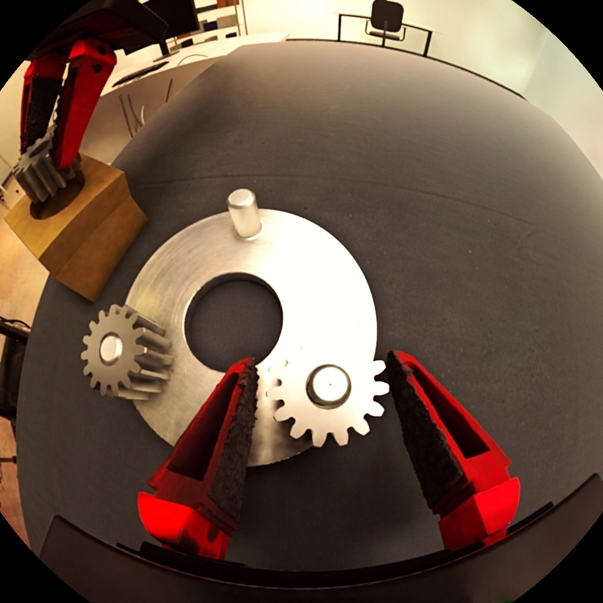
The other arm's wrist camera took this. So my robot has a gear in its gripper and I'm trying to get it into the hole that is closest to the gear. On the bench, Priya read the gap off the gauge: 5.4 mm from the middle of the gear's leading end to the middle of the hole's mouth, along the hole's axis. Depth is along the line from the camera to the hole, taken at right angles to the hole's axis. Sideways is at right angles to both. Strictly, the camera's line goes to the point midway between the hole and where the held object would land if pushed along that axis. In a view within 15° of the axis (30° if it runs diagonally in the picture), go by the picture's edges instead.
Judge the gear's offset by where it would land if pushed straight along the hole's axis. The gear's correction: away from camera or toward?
Toward the camera.
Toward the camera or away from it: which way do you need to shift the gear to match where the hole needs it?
Toward
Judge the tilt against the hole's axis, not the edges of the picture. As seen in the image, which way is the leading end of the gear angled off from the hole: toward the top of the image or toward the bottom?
top
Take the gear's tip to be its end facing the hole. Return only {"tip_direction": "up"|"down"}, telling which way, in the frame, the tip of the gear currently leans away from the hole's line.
{"tip_direction": "up"}
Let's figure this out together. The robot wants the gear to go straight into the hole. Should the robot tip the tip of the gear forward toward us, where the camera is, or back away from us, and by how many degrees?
Back away from us, 3.4 degrees.
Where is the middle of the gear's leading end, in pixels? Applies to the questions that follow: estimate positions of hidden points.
x=55, y=177
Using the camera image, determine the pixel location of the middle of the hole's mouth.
x=56, y=192
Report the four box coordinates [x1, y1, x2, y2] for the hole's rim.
[29, 169, 85, 219]
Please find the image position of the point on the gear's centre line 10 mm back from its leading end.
x=48, y=166
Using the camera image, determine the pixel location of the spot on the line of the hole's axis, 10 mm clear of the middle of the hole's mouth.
x=50, y=181
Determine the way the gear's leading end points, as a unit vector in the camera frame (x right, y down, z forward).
[-0.19, 0.38, 0.91]
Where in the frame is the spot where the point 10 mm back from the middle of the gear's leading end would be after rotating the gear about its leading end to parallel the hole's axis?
x=50, y=166
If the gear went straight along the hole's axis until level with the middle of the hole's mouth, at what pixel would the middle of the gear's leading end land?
x=58, y=183
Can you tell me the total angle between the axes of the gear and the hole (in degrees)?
5.9°
